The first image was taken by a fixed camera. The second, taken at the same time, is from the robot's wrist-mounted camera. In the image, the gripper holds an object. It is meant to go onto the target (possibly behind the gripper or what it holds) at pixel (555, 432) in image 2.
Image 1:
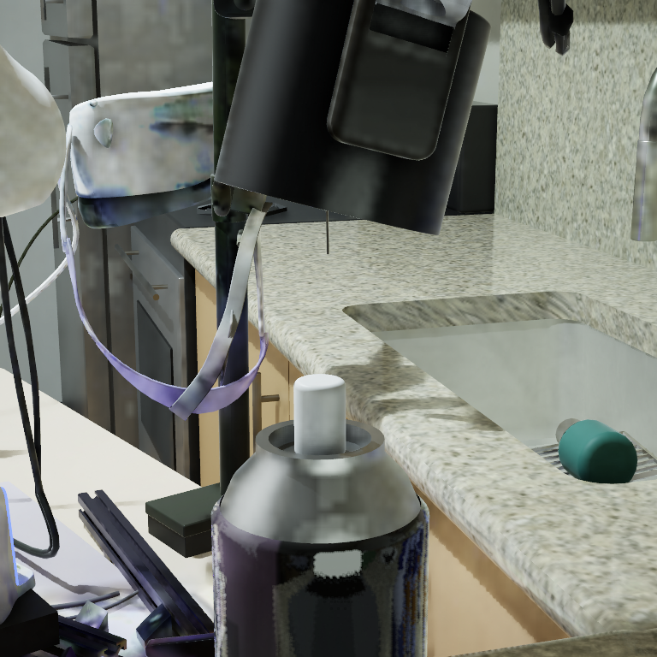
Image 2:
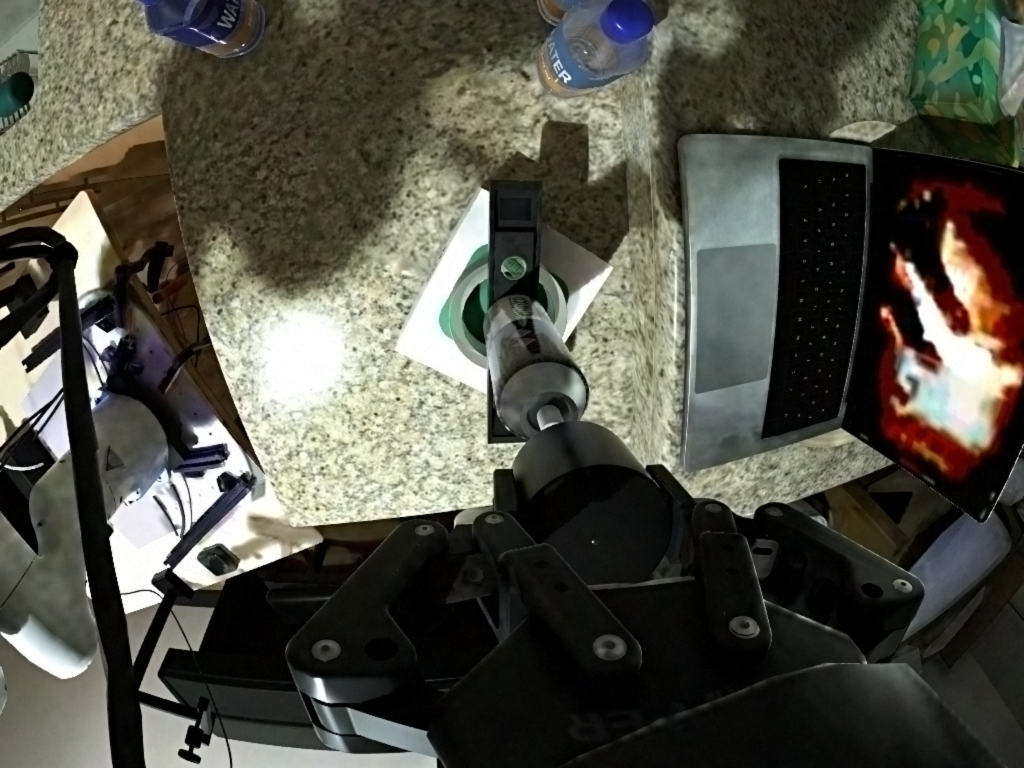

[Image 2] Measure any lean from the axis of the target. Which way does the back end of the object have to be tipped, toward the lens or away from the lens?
Away from the lens

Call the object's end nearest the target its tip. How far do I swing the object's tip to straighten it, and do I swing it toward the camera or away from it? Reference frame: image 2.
15.6°, toward the camera

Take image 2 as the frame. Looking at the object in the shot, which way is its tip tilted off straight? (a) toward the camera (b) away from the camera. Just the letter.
b

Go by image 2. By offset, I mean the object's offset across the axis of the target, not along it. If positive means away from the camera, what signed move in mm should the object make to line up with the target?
+1.7 mm

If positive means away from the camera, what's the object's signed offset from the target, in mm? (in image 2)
-1.7 mm
